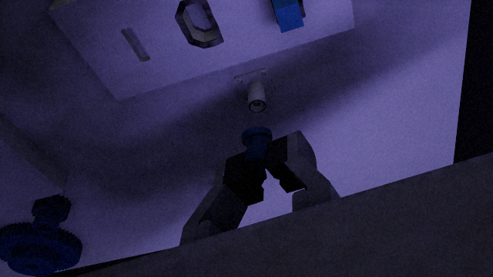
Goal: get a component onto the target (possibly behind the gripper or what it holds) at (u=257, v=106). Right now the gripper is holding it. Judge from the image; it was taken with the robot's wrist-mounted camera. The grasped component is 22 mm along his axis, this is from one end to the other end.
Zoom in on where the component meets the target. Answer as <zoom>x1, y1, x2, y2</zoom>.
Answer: <zoom>200, 80, 310, 190</zoom>
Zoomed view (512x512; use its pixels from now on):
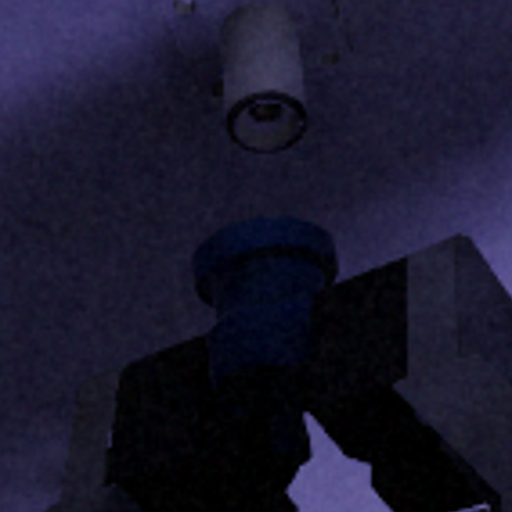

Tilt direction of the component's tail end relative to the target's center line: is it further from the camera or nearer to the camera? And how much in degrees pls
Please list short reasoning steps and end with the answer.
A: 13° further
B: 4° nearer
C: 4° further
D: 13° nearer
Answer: Leading end at (262, 252)
20 mm back along its center line: (290, 442)
If it were straight, that would be at (277, 417)
The difference has a component of 30.9 px further from the camera
At about 6.94 px/mm, that's 30.9 / 6.94 = 4.5 mm
Its tail end leans asin(4.5 / 20) = 13° that way, so its leading end points nearer to the camera
Answer: A

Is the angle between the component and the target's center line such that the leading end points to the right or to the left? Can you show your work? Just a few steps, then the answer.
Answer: Leading end at (262, 252)
20 mm back along its center line: (290, 442)
If it were straight, that would be at (277, 417)
The difference has a component of 10.9 px to the right
At about 11.36 px/mm, that's 10.9 / 11.36 = 1.0 mm
Its tail end leans asin(1.0 / 20) = 3° that way, so its leading end points to the left
Answer: left
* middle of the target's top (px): (267, 125)
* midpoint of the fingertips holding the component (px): (306, 339)
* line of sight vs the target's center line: 42°
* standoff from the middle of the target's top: 17.8 mm
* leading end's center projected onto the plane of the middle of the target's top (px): (251, 126)
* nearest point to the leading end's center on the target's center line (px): (279, 251)
